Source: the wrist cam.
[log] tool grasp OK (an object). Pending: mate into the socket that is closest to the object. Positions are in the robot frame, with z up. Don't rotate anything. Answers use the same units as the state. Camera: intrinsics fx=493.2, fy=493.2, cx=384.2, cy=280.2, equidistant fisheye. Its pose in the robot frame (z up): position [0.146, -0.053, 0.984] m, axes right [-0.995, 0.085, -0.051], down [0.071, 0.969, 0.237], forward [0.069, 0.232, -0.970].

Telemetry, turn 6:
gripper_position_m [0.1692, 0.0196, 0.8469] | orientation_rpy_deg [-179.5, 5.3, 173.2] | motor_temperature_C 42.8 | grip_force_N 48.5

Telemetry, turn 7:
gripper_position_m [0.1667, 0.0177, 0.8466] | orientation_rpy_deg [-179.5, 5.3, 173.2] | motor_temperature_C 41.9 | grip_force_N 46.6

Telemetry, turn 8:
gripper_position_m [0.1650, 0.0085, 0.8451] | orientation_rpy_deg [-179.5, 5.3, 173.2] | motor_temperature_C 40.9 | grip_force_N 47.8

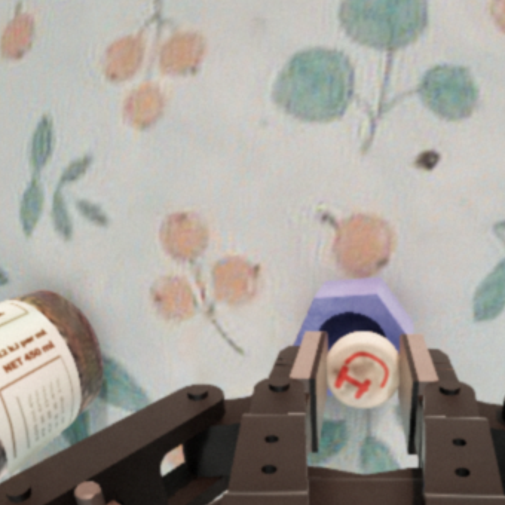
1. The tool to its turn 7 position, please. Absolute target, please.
[0.1667, 0.0177, 0.8466]

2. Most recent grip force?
47.8 N

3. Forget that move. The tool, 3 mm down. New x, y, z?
[0.1650, 0.0085, 0.8421]
